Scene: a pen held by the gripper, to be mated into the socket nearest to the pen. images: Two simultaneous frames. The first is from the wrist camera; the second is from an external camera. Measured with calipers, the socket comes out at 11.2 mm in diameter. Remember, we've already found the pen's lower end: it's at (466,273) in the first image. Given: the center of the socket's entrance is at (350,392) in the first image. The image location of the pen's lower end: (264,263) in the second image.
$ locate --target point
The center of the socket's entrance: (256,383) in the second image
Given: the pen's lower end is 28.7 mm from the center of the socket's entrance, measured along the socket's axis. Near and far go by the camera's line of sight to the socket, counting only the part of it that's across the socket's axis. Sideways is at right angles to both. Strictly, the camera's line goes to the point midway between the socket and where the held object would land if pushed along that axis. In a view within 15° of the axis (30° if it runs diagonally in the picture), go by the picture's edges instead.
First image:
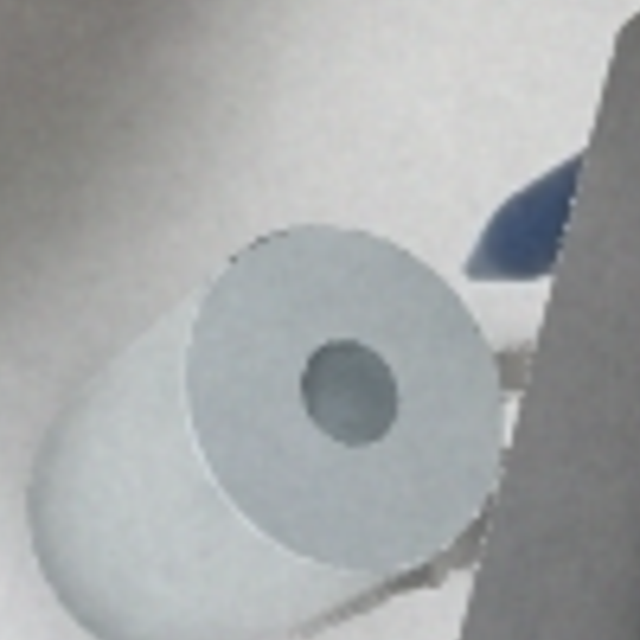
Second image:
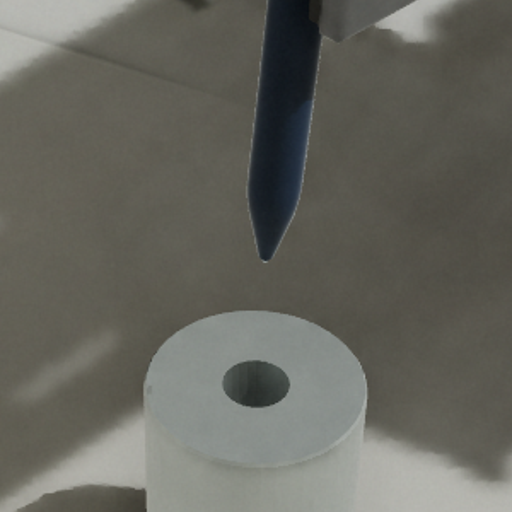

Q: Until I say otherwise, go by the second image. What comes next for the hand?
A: Tilt the pen's tail end 4° left and 3° to the near side, pivoting on its leading end. Move the pen 3.1 mm to the far side. Then push it straight in.
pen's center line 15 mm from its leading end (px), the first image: (543,228)
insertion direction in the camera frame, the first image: [-0.48, 0.43, 0.77]
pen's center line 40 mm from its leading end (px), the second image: (294,29)
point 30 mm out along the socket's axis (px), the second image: (262,243)
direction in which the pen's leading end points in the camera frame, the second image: [-0.10, 0.72, 0.69]
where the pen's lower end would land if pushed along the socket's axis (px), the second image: (258,396)
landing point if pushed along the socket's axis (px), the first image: (334,366)
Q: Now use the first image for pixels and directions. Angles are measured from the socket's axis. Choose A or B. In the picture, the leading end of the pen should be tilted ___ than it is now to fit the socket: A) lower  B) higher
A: A
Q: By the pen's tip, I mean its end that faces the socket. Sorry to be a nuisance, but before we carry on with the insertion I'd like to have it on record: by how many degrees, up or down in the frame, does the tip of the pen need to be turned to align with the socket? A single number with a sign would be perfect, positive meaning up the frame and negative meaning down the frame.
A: -2°
